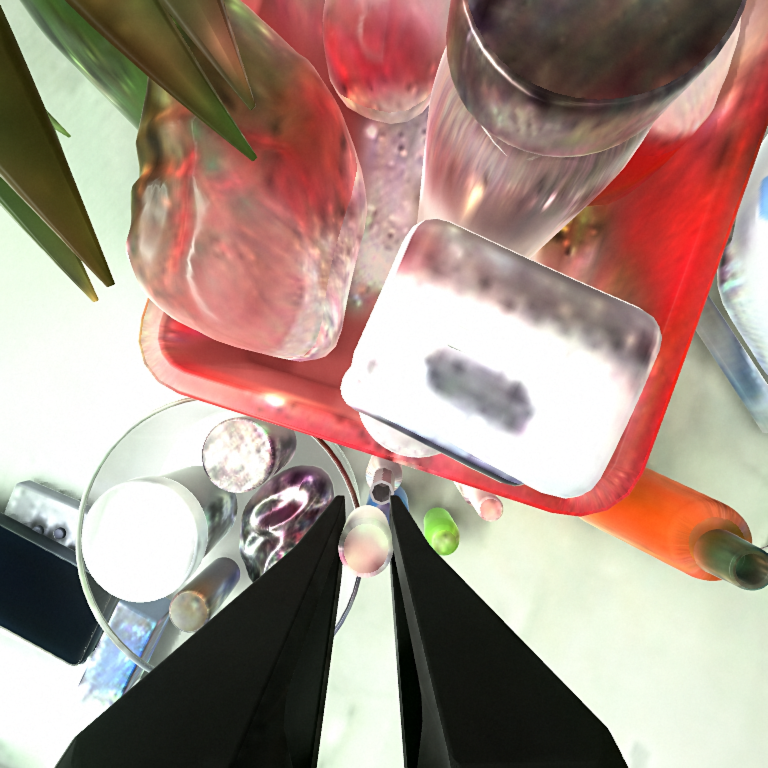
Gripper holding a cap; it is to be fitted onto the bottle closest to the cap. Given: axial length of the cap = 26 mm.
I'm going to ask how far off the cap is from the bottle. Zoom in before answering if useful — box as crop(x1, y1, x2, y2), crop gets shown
crop(280, 460, 460, 640)
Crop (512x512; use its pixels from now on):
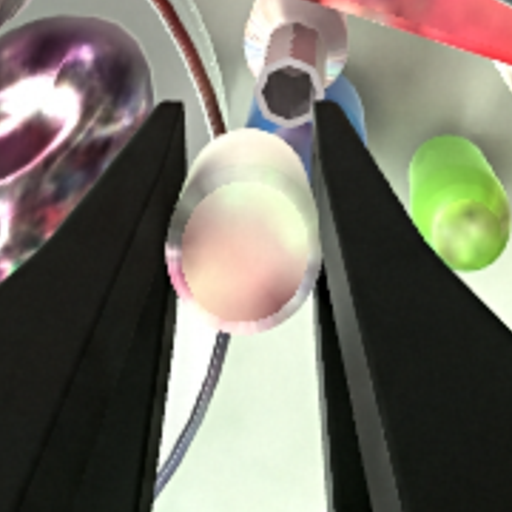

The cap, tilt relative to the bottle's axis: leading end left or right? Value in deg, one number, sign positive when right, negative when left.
-3

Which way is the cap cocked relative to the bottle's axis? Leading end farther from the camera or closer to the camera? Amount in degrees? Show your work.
If it were straight, the cap would be seen about 26° from end-on
It's seen about 12° from end-on
Its tail end leans 26 - 12 = 14° closer to the camera, so its leading end points farther from the camera
Answer: farther, 14°

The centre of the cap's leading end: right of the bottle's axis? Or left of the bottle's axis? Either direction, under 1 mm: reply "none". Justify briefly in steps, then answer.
Leading end at [247, 193], bottle at [289, 92]
Gap along the axis ≈ 35.3 mm
Pushed straight on, it lands at [267, 98]
Its miss has a component of 20.7 px left
Scale that way ≈ 5.63 px/mm
Offset = 20.7 / 5.63 = 3.7 mm
Answer: left

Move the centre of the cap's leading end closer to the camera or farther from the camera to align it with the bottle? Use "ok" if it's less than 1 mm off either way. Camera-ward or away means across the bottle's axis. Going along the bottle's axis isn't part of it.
closer

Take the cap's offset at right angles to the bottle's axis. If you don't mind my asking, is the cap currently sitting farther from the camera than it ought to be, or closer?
farther

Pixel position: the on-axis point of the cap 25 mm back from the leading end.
[245, 247]

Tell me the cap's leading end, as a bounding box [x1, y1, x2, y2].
[185, 127, 308, 261]

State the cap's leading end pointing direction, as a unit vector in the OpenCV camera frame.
[-0.05, 0.25, 0.97]

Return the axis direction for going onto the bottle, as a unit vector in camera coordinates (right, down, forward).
[0.04, 0.01, 1.00]

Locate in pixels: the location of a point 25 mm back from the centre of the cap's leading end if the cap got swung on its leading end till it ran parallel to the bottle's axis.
[223, 307]

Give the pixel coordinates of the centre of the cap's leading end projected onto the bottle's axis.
[276, 186]
